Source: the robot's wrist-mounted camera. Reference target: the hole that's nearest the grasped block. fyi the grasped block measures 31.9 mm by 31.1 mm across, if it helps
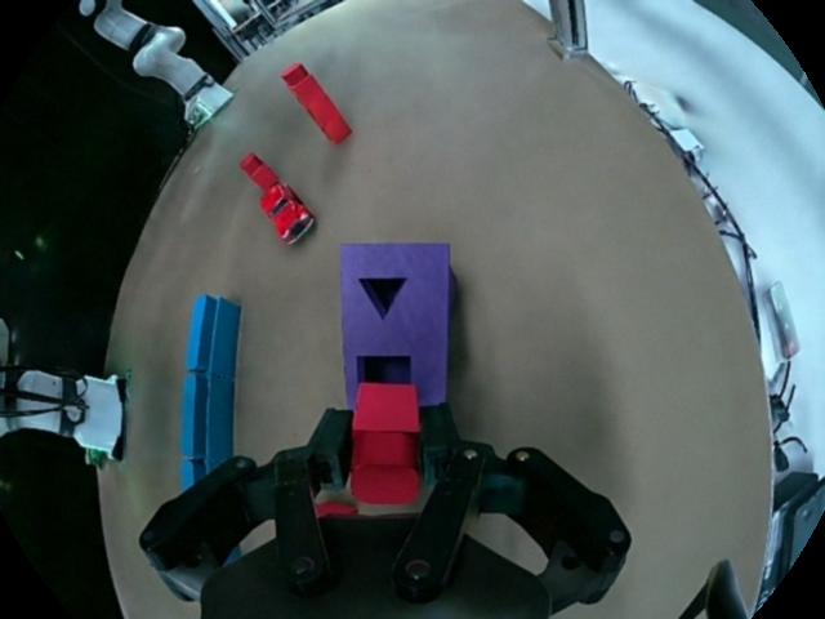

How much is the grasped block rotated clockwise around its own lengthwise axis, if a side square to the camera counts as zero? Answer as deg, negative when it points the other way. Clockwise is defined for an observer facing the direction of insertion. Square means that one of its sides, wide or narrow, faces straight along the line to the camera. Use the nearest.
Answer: -0.6

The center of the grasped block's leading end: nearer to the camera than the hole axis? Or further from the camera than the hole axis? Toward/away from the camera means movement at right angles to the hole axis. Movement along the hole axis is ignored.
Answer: further

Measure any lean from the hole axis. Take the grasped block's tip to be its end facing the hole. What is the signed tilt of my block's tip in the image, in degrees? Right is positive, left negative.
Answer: -2.2°

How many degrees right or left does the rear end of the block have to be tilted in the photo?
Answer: 2.2° left.

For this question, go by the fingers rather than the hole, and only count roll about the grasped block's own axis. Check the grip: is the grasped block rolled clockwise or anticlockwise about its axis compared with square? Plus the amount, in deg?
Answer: 6.6° clockwise

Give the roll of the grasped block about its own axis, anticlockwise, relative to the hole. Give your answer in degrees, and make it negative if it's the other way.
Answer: -3.4

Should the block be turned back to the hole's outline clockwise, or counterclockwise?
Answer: counterclockwise

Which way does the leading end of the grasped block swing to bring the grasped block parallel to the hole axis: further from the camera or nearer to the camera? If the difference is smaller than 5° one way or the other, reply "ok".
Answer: further

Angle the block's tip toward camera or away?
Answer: away
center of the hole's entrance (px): (384, 382)
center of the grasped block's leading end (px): (387, 406)
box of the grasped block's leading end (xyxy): [360, 382, 416, 427]
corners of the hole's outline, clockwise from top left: (356, 356), (411, 355), (411, 406), (359, 406)
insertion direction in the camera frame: [-0.03, -0.16, 0.99]
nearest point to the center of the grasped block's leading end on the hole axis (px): (383, 391)
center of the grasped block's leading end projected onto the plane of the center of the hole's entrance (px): (388, 395)
